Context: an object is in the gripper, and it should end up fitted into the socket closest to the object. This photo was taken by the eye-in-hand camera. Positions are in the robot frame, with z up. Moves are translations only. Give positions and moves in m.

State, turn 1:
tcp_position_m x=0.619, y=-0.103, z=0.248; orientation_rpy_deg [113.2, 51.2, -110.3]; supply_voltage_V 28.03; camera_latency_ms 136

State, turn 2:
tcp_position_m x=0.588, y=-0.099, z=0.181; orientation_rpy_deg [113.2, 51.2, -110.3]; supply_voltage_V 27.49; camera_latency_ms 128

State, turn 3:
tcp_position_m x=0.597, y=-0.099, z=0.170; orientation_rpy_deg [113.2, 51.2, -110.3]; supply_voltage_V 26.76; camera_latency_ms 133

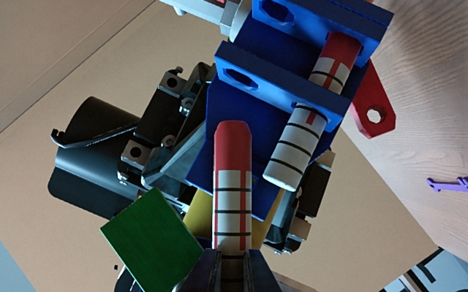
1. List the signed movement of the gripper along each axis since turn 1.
x=-0.022, y=0.004, z=-0.078
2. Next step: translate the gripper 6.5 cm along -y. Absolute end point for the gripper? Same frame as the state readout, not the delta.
x=0.597, y=-0.164, z=0.170
